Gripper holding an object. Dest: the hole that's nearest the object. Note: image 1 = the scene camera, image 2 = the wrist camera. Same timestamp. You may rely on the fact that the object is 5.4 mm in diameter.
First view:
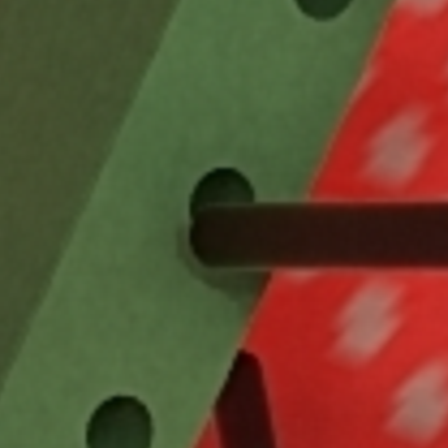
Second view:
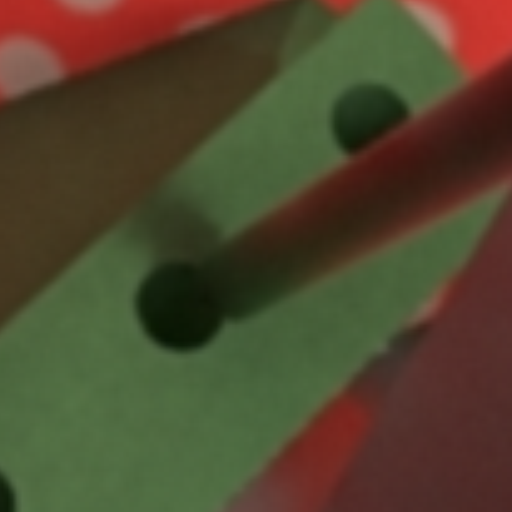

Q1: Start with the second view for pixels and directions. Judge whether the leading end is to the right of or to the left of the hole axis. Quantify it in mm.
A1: Right, 2.9 mm
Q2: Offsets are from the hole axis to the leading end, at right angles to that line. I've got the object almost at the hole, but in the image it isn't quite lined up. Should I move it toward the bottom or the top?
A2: bottom
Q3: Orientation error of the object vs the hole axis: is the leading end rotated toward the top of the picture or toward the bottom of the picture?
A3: Up
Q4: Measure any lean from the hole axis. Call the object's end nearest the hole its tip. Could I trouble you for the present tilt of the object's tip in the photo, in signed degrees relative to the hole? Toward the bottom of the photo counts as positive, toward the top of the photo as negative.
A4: -6°
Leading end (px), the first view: [215, 236]
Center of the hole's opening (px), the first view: [222, 206]
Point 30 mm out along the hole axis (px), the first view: [430, 248]
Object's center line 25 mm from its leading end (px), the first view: [396, 235]
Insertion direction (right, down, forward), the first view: [-0.51, -0.08, 0.86]
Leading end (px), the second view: [233, 282]
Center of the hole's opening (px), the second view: [180, 306]
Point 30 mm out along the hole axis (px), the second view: [327, 189]
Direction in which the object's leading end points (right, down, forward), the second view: [-0.29, 0.18, 0.94]
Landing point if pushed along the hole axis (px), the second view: [220, 292]
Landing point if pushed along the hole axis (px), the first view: [196, 232]
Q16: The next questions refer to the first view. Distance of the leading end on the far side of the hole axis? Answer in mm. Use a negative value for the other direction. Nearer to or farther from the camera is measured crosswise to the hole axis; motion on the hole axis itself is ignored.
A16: -1.9
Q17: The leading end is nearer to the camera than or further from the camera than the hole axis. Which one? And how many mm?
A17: Nearer, 1.9 mm
